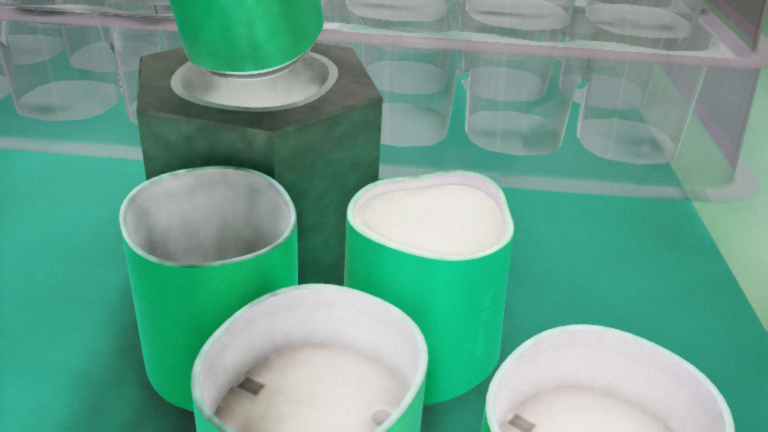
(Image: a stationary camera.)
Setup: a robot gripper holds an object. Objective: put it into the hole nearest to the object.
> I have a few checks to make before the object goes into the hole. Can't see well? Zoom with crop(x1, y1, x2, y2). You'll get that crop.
crop(100, 0, 360, 260)
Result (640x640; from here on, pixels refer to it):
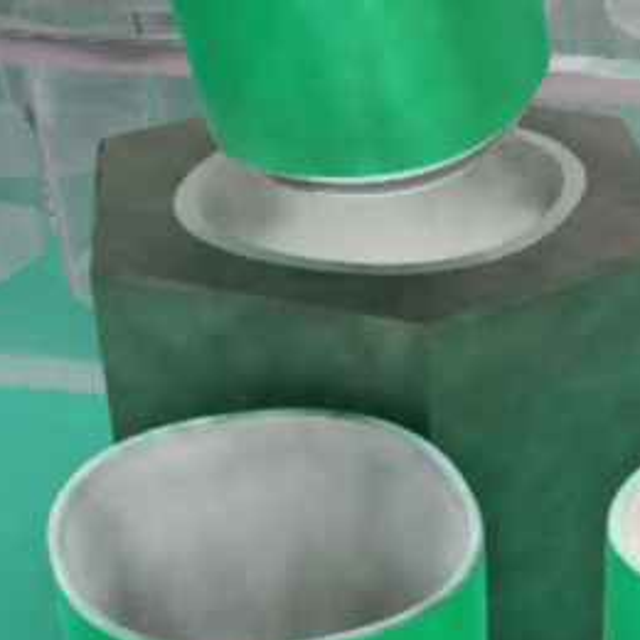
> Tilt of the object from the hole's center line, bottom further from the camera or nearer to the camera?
further
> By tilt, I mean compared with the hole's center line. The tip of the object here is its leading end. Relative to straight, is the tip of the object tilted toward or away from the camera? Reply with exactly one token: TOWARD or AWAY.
AWAY
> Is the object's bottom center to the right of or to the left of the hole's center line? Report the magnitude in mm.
0.7 mm right
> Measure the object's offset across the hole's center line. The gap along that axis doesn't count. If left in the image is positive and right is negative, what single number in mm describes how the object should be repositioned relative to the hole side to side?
+0.7 mm
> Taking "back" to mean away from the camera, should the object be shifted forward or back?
forward
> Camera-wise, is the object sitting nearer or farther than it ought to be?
farther
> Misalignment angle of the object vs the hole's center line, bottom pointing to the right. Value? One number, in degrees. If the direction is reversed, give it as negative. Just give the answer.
9
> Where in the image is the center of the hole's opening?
[386, 184]
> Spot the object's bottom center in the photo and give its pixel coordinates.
[392, 127]
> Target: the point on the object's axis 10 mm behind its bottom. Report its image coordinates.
[368, 21]
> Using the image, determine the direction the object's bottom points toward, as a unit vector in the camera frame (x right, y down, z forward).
[0.08, 0.73, 0.68]
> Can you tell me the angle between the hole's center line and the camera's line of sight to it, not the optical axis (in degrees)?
68
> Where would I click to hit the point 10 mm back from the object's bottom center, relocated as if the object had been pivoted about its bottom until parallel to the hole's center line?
[387, 13]
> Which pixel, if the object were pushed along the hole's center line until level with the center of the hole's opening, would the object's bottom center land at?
[393, 164]
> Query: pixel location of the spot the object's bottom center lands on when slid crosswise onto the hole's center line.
[384, 146]
